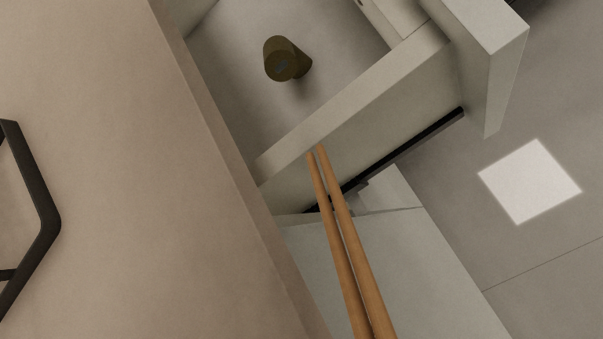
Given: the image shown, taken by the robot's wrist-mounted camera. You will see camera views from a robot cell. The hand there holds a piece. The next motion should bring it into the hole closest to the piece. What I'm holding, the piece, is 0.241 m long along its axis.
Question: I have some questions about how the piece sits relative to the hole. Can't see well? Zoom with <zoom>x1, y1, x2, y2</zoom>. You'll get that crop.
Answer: <zoom>230, 30, 430, 230</zoom>
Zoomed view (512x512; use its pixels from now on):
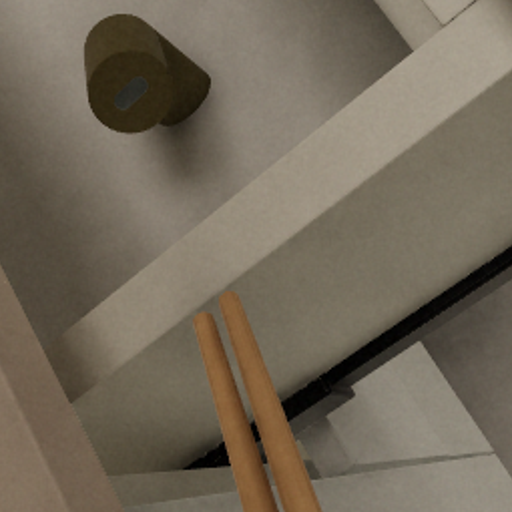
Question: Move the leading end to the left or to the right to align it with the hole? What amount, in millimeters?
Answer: left, 8.9 mm
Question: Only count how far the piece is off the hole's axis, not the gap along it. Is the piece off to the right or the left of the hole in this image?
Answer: The right
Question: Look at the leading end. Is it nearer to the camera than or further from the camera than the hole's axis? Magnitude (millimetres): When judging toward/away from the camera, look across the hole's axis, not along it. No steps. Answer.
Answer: nearer, 6.3 mm
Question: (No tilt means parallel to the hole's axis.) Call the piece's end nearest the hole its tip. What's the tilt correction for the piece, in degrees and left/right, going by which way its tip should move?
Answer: 2° right
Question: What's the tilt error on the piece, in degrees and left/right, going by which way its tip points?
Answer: 2° left
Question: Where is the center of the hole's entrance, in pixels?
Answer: (130, 93)
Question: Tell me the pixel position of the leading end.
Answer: (215, 308)
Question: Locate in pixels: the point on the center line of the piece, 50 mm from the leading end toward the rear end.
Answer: (268, 470)
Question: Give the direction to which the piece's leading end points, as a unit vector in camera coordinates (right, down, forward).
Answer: [-0.15, -0.61, 0.78]
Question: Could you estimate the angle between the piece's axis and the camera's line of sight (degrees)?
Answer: 36°
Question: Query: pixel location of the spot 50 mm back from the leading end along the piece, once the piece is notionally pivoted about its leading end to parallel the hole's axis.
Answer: (259, 471)
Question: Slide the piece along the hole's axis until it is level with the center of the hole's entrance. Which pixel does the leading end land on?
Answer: (150, 70)
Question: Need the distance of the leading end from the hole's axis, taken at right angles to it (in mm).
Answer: 10.8 mm
